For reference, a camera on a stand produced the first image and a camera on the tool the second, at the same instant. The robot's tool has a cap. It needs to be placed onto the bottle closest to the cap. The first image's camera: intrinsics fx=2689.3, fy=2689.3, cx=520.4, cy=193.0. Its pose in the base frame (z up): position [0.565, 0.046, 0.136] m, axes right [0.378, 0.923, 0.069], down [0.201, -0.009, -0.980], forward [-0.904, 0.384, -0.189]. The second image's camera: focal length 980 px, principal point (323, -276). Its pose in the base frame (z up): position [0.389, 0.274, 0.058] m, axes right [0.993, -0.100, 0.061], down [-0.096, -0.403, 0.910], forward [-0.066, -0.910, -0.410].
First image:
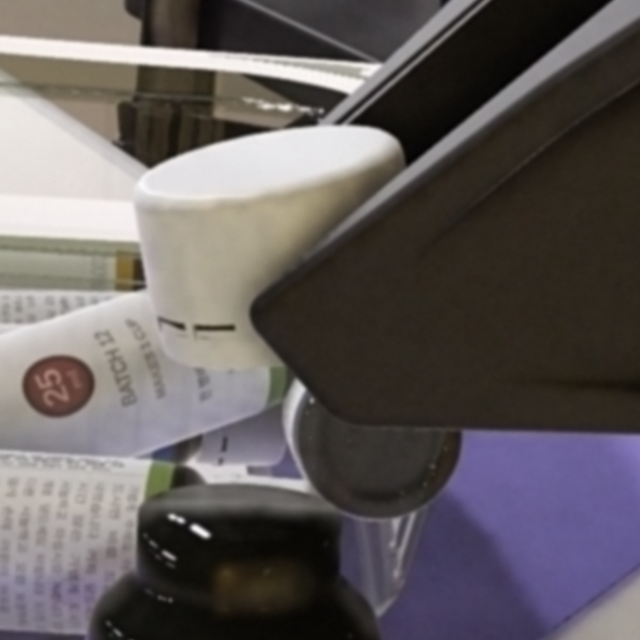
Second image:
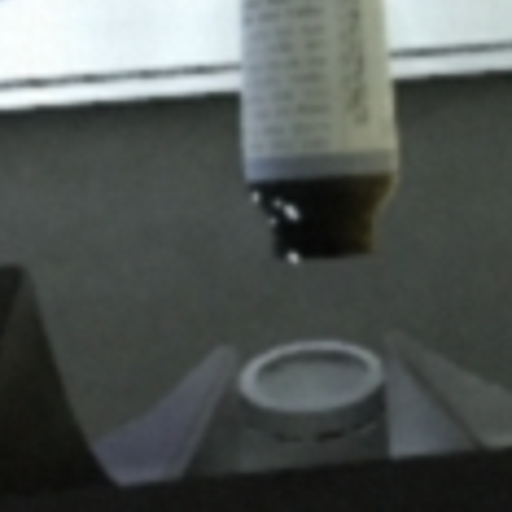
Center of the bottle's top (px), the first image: (241, 514)
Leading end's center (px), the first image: (295, 324)
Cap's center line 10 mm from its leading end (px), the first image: (272, 203)
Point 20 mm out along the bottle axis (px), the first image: (253, 265)
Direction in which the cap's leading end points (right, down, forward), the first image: [0.15, 0.96, 0.25]
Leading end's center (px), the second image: (312, 373)
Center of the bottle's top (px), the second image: (326, 253)
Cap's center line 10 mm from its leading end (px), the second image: (316, 452)
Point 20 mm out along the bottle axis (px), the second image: (334, 411)
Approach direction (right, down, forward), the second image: [-0.06, -0.91, 0.41]
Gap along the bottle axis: 14.6 mm
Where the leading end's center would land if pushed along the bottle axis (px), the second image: (306, 257)
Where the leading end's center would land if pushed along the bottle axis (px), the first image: (285, 501)
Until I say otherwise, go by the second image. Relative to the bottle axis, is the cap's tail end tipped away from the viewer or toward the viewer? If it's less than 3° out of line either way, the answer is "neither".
Away
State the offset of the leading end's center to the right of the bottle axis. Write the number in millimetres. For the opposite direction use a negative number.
-2.9
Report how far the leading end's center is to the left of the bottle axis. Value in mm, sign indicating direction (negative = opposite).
+2.9
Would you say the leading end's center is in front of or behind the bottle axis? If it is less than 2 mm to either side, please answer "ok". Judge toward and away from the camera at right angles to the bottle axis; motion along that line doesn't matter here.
In front
